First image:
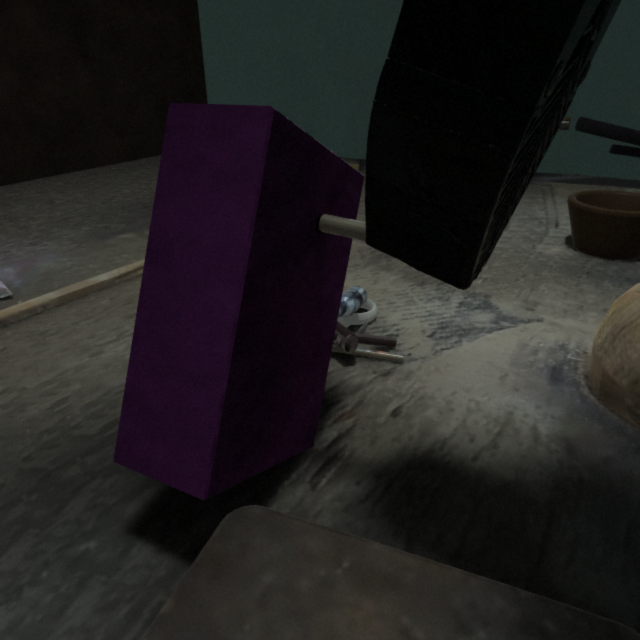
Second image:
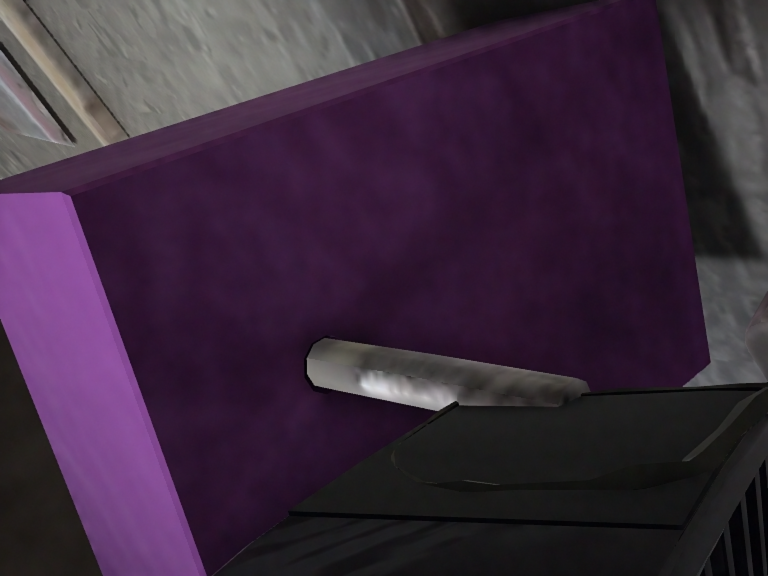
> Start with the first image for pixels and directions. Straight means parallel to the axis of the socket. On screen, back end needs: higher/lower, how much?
Higher, 2.6°

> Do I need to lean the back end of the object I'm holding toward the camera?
No.

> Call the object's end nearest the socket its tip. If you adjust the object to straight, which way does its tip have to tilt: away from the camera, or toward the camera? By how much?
Toward the camera, 1.8 degrees
